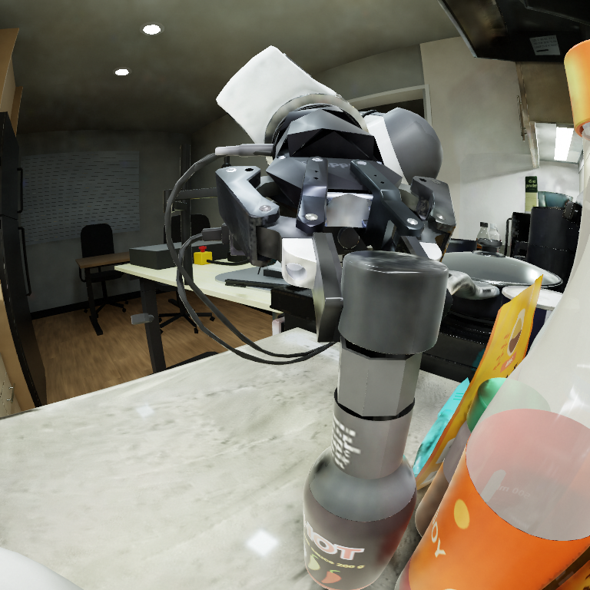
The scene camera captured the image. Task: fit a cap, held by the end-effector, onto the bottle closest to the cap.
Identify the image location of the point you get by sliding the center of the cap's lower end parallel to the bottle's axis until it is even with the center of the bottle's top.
[386, 340]
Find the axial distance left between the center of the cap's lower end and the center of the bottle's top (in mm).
3.4 mm
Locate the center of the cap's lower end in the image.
[387, 331]
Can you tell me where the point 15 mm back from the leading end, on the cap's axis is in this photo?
[393, 288]
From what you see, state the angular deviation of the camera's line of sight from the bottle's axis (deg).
67°
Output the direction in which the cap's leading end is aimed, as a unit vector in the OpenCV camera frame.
[-0.03, 0.95, 0.31]
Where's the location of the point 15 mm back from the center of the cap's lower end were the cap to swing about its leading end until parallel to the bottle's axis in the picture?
[391, 287]
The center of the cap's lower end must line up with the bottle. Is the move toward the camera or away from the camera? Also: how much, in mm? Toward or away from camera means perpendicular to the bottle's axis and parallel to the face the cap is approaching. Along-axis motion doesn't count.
Toward, 1.6 mm
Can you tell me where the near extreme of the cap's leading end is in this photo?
[385, 355]
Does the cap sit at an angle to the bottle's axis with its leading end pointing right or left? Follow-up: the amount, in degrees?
Left, 3°
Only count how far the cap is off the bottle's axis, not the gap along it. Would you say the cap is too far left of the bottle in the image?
No
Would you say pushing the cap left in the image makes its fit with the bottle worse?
No
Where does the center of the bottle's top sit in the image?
[380, 342]
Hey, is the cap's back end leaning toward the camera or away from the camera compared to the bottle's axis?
Toward
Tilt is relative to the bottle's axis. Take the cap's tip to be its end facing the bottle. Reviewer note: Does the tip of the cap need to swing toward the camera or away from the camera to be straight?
The tip needs to swing 3° toward the camera.
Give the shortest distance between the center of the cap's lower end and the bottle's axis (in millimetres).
2.5 mm
